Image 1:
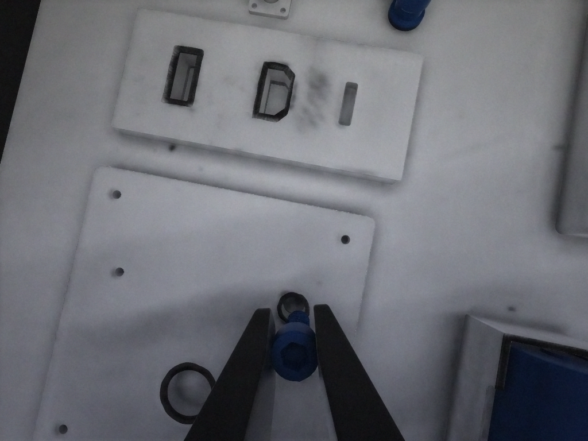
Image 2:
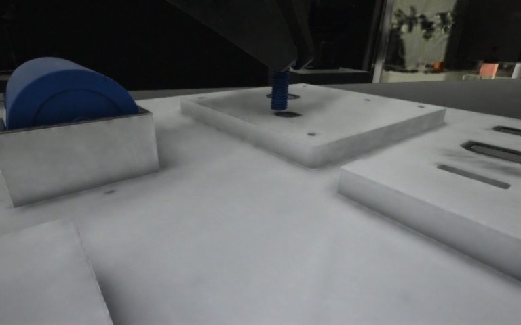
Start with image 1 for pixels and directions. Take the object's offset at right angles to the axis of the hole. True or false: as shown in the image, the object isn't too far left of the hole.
True

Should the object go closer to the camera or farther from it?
Closer

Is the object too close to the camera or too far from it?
Too far
